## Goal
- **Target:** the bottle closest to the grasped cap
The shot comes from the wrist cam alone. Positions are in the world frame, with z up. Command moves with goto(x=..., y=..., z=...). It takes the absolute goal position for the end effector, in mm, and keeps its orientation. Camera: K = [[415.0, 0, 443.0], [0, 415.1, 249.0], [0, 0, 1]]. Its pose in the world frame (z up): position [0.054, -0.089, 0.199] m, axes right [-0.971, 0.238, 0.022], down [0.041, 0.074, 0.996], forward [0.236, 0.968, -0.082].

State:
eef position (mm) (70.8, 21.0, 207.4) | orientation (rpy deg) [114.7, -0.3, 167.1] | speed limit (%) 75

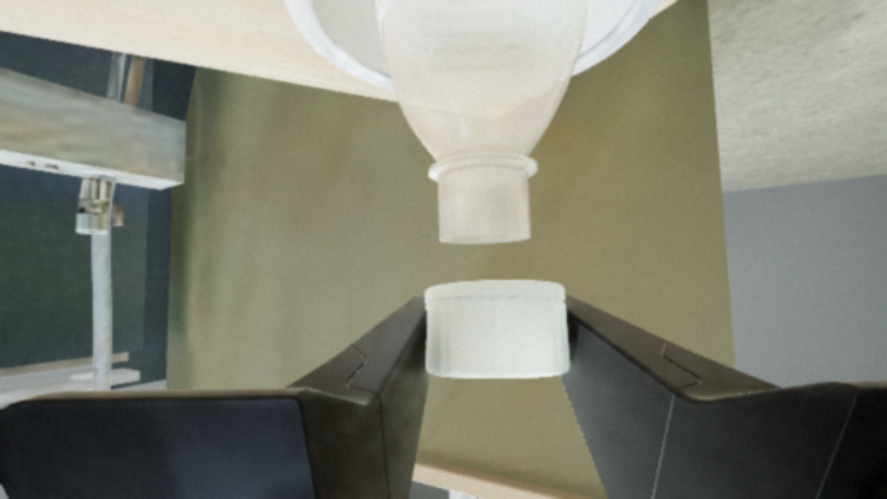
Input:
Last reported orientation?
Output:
[114.7, -0.3, 167.1]
